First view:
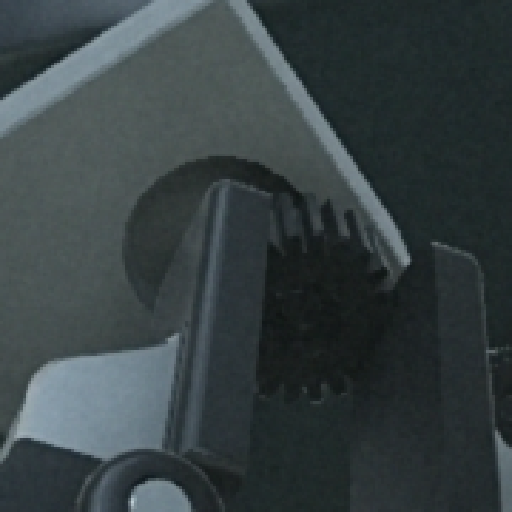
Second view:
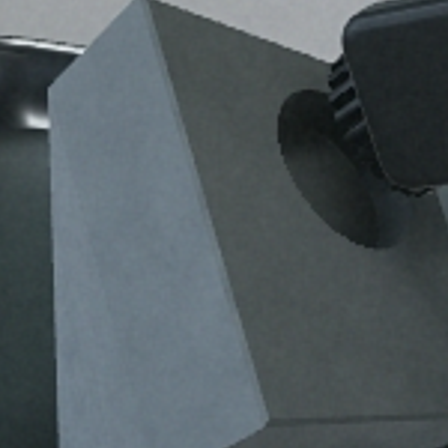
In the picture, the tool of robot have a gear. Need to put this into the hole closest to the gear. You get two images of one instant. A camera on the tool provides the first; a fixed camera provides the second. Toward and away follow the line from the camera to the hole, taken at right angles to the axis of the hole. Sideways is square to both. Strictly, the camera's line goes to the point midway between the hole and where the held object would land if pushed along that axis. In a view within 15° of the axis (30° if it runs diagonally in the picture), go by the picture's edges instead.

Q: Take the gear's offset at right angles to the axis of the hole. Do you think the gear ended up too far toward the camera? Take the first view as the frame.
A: No
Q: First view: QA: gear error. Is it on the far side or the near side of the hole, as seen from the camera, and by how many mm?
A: Far side, 3.1 mm
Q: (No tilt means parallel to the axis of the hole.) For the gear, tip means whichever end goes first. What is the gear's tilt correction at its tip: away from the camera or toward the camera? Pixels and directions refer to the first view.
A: The tip needs 2° away from the camera.
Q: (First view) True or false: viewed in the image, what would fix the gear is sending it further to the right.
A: False
